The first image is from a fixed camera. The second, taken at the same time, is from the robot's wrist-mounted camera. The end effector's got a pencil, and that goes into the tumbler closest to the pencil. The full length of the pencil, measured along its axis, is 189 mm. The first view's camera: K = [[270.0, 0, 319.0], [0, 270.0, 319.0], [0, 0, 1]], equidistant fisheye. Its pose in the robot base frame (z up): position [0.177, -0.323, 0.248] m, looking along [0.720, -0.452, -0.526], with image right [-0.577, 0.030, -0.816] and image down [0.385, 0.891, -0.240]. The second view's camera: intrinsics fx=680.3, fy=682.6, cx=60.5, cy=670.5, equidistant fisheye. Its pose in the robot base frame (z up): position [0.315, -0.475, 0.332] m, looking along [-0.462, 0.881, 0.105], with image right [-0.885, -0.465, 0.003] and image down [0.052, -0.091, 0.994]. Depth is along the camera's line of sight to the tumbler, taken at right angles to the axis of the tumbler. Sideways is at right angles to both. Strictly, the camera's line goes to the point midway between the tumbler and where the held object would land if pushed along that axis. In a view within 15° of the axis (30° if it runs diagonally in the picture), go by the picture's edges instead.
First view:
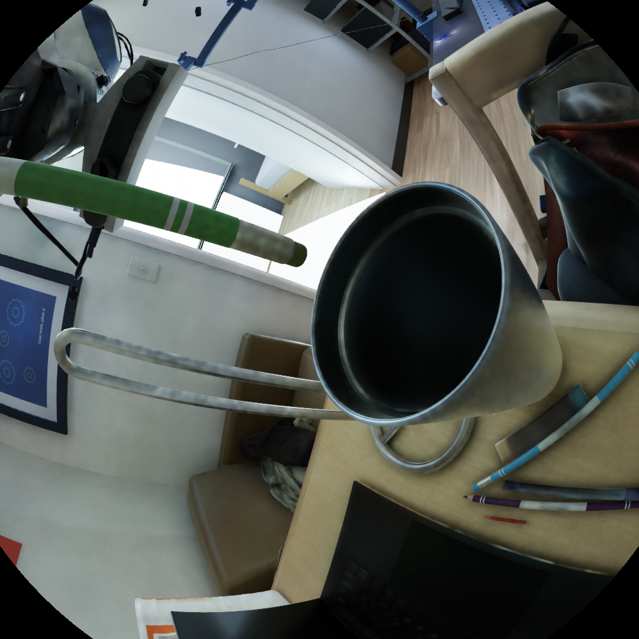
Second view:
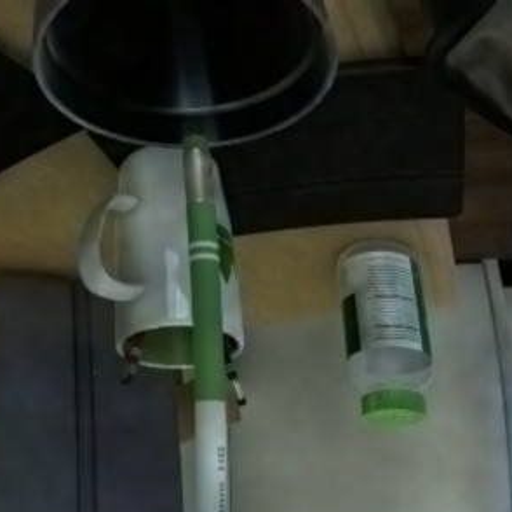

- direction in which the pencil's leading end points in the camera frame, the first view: [0.74, 0.15, 0.65]
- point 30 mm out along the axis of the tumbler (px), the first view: (297,255)
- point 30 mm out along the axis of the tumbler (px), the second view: (195,148)
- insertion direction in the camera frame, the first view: [0.82, 0.24, 0.53]

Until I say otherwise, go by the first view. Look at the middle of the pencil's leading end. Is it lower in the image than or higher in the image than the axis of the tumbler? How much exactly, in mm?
0 mm

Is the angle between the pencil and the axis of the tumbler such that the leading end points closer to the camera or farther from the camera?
farther
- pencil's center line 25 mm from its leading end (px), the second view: (202,227)
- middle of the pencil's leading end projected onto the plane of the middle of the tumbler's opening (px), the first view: (379,289)
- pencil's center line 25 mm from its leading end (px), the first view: (209,225)
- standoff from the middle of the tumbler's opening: 28 mm
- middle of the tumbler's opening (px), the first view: (381,291)
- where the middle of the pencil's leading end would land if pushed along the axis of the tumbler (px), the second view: (186,62)
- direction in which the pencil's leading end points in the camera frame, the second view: [-0.03, -0.96, -0.27]
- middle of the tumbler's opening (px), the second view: (186,66)
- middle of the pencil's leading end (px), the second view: (195,138)

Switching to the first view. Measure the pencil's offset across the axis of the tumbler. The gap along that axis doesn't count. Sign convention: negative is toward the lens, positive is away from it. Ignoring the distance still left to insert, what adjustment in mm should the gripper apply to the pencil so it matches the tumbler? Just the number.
-2

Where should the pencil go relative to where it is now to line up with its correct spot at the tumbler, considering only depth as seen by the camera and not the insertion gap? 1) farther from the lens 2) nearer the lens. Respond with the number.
2

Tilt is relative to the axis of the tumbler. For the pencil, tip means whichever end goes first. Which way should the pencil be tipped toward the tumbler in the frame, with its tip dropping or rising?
dropping

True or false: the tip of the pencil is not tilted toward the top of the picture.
False
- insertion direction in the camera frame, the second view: [0.00, -0.99, -0.10]
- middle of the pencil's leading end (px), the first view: (301,256)
